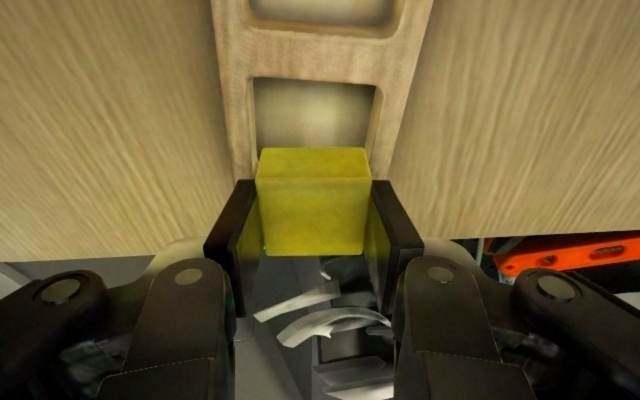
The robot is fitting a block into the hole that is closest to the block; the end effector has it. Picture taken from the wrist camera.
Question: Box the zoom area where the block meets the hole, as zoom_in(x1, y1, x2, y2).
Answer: zoom_in(150, 40, 470, 360)
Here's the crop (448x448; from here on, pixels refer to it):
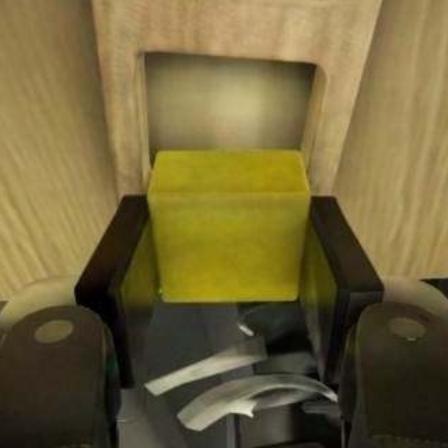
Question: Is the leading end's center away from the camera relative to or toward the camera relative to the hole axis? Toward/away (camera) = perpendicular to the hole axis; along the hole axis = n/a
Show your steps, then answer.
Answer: Leading end at (229,205), hole at (228,140)
Gap along the axis ≈ 6.2 mm
Pushed straight in, it lands at (229,189)
Its miss has a component of 48.6 px away from the camera
Scale that way ≈ 3.49 px/mm
Offset = 48.6 / 3.49 = 13.9 mm
=> Away
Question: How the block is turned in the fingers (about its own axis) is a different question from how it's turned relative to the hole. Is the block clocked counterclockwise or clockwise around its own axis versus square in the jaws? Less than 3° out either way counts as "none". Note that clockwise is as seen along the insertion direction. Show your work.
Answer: Across its leading end, its midline runs from (163,205) to (294,204)
Square in the fingers, that would run from (163,205) to (294,205)
So it's rolled about 1° counterclockwise
=> none
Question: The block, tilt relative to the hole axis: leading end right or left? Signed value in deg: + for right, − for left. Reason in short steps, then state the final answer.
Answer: Leading end at (229,205)
10 mm back along its center line: (229,232)
If it were straight, that would be at (229,233)
The difference has a component of 0.1 px right
At about 4.52 px/mm, that's 0.1 / 4.52 = 0.0 mm
Its tail end leans asin(0.0 / 10) = 0° that way
=> 0
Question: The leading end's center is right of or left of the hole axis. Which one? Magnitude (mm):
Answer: Right, 0.2 mm
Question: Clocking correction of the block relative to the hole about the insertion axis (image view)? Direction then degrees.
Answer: CW 4 deg
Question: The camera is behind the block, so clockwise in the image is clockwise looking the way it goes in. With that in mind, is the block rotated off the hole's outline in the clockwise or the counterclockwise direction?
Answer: It's rotated off in the counterclockwise direction.
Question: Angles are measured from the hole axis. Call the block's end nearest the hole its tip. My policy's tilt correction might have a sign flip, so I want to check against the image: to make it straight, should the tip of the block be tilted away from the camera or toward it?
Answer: The tip should be tilted toward the camera.
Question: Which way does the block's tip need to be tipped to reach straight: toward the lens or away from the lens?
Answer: Toward the lens, by 3°.
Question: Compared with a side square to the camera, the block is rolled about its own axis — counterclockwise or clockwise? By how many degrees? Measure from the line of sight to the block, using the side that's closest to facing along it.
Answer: 0°
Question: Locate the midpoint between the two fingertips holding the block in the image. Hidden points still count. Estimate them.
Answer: (229,228)
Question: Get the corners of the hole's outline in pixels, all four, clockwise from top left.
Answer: (133,48), (333,64), (299,210), (143,201)
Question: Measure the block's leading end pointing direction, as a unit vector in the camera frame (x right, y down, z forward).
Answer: [-0.02, -0.63, 0.78]
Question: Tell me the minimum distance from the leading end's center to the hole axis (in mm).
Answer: 13.9 mm
